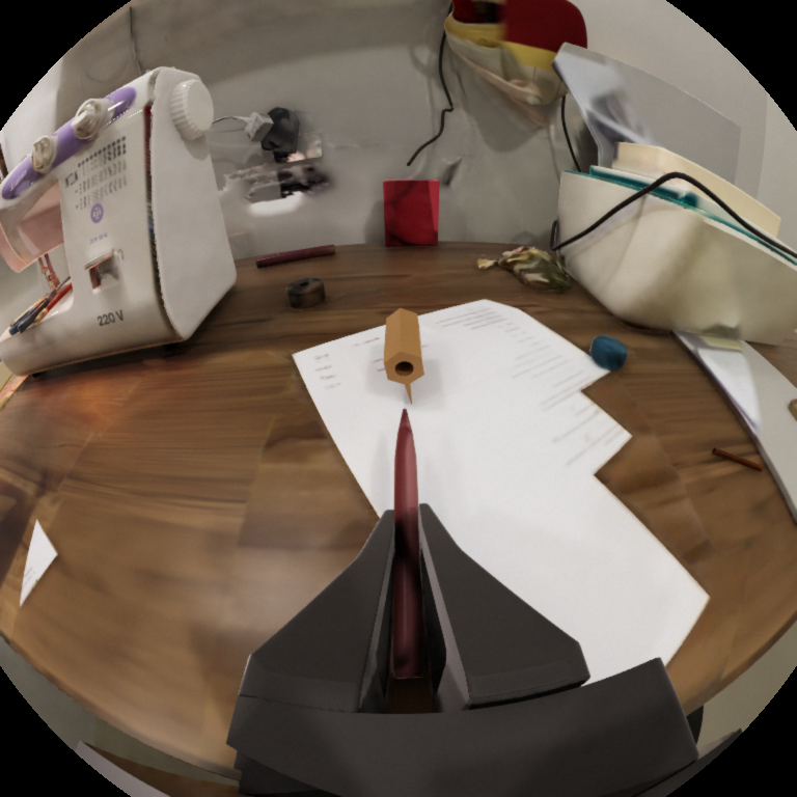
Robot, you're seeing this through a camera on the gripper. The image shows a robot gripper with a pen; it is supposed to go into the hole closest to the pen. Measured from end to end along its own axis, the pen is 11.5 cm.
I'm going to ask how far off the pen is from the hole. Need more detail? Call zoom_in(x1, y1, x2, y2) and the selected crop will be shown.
zoom_in(350, 350, 480, 480)
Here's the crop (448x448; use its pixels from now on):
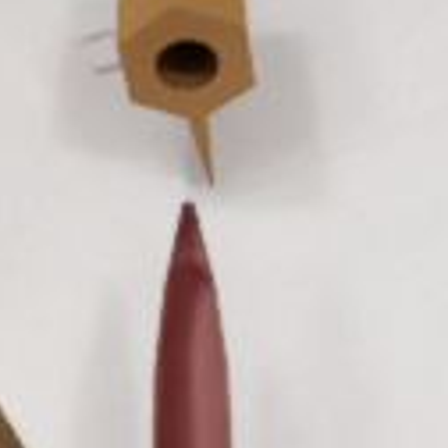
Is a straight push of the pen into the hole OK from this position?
Yes. It's lined up and straight, so guide it straight in.
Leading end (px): (188, 204)
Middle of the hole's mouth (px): (186, 65)
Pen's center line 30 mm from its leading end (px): (191, 374)
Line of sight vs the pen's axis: 44°
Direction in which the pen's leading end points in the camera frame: [0.00, -0.67, 0.74]
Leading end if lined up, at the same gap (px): (189, 205)
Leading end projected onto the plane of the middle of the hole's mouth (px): (185, 64)
